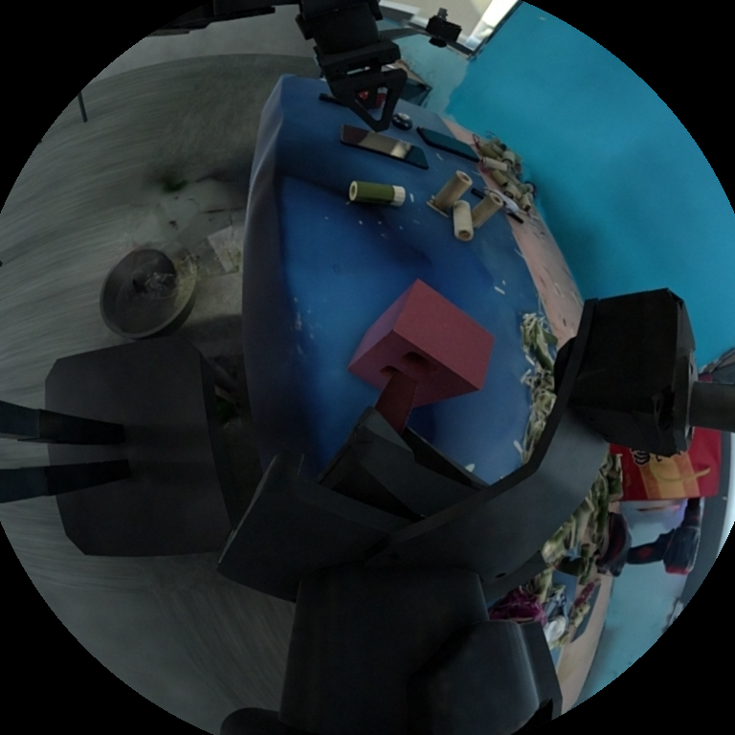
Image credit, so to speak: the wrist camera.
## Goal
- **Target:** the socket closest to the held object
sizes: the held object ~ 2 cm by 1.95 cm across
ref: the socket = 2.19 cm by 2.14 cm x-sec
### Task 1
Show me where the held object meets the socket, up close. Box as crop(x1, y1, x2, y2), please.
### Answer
crop(350, 320, 460, 430)
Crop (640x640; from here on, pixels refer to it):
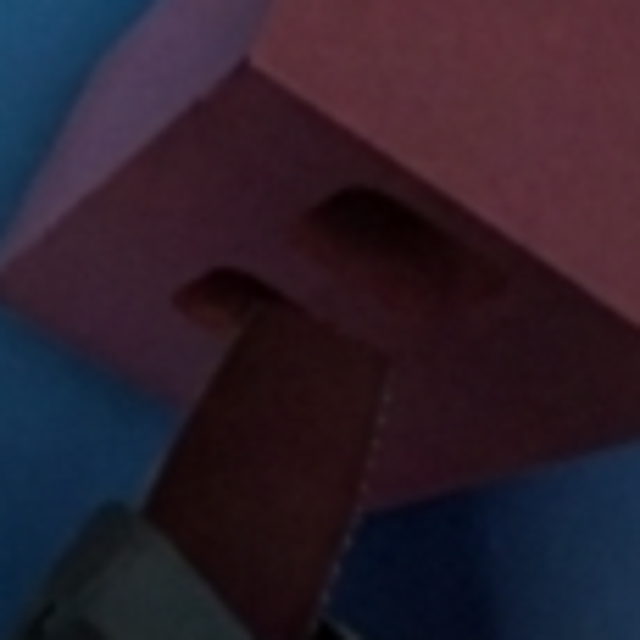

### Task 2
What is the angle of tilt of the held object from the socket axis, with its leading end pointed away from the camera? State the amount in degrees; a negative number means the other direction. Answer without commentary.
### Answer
-1

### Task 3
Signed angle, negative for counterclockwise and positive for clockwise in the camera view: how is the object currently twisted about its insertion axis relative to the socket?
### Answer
-14°

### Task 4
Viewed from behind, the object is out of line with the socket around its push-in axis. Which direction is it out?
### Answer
Counterclockwise

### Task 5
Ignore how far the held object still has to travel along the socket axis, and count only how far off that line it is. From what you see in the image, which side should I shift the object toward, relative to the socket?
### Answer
The right

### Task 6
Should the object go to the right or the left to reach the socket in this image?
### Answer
The right

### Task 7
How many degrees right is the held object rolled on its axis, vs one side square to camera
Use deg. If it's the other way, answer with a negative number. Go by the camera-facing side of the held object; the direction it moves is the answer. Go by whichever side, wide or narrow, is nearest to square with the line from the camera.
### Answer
+6

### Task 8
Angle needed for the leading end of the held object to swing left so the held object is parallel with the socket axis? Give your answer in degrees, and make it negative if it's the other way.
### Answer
-1
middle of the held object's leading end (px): (312, 351)
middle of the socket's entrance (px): (393, 257)
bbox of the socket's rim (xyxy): [269, 175, 525, 329]
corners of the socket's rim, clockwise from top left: (269, 232), (362, 175), (525, 284), (420, 329)
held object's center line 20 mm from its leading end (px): (241, 520)
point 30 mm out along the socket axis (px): (293, 497)
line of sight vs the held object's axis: 67°
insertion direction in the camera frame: [0.41, -0.82, 0.39]
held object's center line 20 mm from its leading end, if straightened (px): (239, 518)
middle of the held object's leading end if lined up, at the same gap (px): (346, 372)
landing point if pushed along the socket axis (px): (361, 236)
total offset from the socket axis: 0.0045 m
